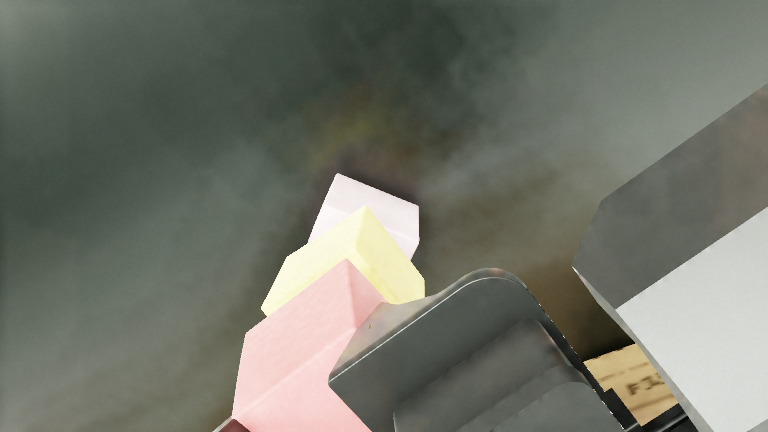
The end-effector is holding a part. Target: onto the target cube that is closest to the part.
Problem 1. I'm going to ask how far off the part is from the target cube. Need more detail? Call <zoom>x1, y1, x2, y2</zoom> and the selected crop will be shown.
<zoom>160, 162, 430, 432</zoom>
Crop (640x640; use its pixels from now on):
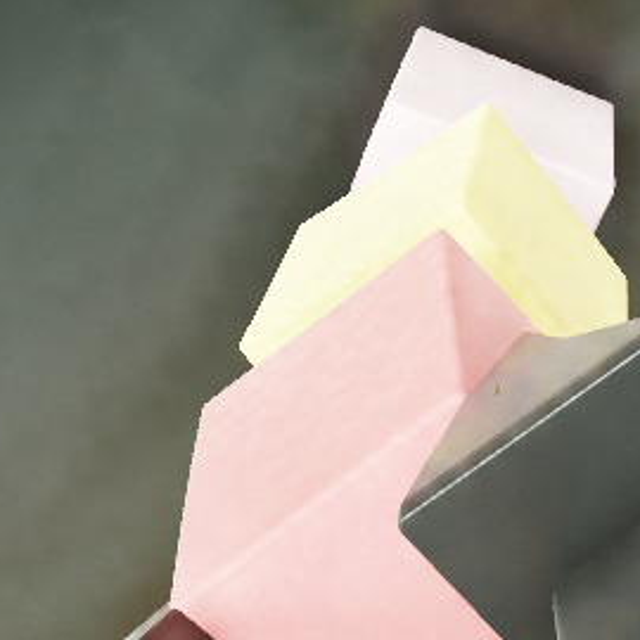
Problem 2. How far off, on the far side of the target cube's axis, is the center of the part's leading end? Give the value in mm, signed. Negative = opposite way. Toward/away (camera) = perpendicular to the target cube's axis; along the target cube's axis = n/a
-0.2
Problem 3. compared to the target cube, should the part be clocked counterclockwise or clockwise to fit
clockwise
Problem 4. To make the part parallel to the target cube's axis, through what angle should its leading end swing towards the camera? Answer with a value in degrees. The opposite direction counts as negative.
3
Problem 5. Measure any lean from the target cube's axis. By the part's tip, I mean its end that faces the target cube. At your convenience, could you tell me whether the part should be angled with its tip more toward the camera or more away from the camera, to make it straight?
Toward
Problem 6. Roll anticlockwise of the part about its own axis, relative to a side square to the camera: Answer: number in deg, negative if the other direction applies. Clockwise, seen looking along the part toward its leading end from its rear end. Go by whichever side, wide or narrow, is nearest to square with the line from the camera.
35
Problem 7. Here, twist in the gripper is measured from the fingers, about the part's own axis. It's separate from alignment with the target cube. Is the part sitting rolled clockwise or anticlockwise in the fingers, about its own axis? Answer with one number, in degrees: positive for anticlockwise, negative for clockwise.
1
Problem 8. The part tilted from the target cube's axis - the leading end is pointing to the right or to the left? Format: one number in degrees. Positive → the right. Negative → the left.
-10
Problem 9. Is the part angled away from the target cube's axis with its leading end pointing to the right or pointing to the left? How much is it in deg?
Left, 10 degrees
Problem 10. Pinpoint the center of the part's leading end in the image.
(421, 415)
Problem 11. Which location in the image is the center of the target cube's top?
(432, 383)
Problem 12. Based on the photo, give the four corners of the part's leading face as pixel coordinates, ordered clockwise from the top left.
(200, 402), (441, 219), (630, 426), (402, 590)
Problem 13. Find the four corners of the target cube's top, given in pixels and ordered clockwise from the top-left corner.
(233, 349), (461, 203), (631, 417), (406, 543)
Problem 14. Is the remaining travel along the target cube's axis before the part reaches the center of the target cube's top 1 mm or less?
No
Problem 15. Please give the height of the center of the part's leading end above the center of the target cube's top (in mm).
7.3 mm
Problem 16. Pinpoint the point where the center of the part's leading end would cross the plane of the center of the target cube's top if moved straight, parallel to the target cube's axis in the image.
(429, 381)
